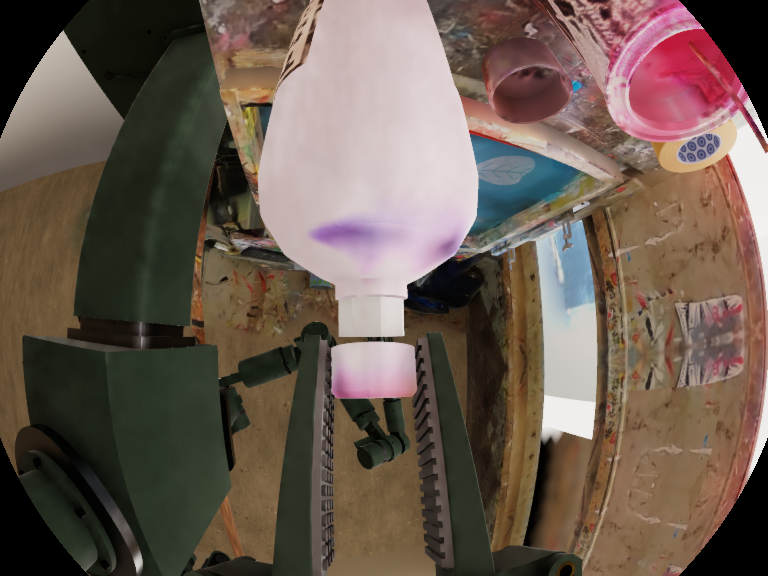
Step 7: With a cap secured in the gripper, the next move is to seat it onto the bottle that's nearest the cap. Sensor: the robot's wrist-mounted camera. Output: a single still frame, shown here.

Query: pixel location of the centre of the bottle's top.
(372, 336)
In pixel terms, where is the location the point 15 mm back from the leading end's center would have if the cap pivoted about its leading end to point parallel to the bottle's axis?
(374, 394)
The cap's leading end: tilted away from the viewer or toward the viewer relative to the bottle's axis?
away
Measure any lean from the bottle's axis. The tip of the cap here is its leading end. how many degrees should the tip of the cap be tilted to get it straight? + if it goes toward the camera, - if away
+14°
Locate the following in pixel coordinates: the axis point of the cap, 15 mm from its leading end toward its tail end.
(374, 395)
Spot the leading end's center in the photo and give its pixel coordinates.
(373, 349)
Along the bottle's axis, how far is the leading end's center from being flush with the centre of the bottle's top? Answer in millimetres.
4.5 mm
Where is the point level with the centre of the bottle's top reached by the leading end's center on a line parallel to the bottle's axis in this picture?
(372, 336)
